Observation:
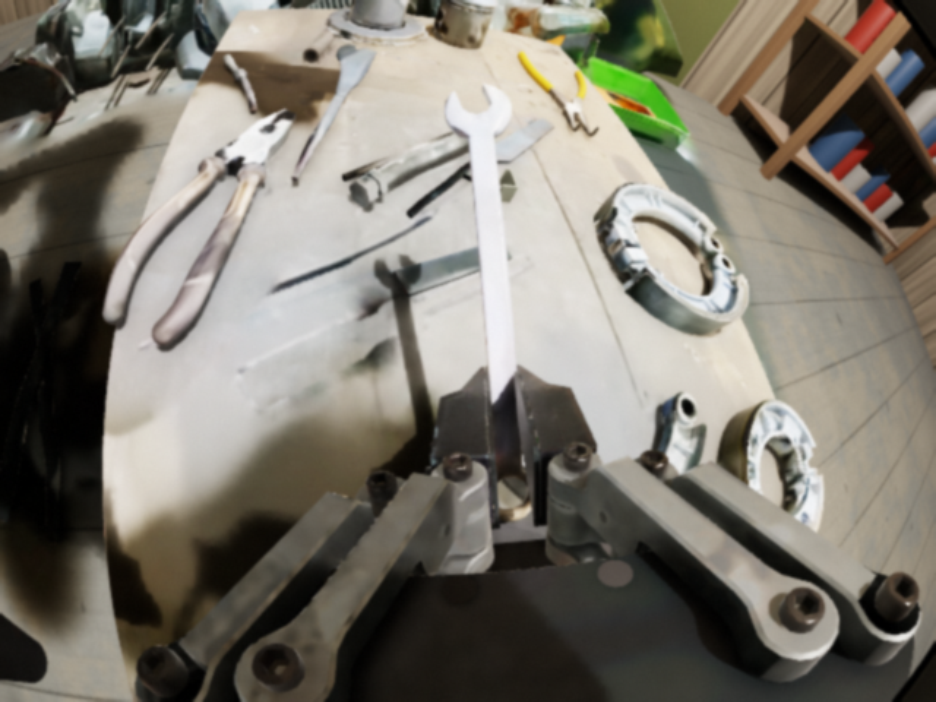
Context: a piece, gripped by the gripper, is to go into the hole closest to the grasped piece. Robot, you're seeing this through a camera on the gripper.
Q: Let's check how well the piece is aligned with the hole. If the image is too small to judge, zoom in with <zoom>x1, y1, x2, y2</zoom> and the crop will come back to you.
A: <zoom>420, 350, 660, 590</zoom>
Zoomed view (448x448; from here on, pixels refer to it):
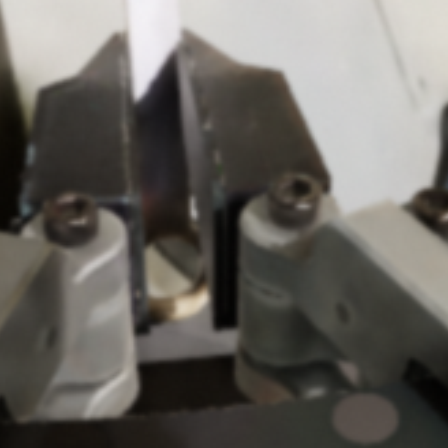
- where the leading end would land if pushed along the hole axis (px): (168, 318)
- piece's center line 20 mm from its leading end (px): (162, 199)
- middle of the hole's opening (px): (168, 314)
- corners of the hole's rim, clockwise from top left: (108, 310), (224, 300), (231, 317), (107, 328)
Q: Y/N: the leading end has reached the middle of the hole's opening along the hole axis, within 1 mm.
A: yes
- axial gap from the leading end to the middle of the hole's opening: 0.3 mm
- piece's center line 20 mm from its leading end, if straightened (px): (160, 199)
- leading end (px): (168, 316)
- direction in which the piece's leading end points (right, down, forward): [0.06, 1.00, -0.07]
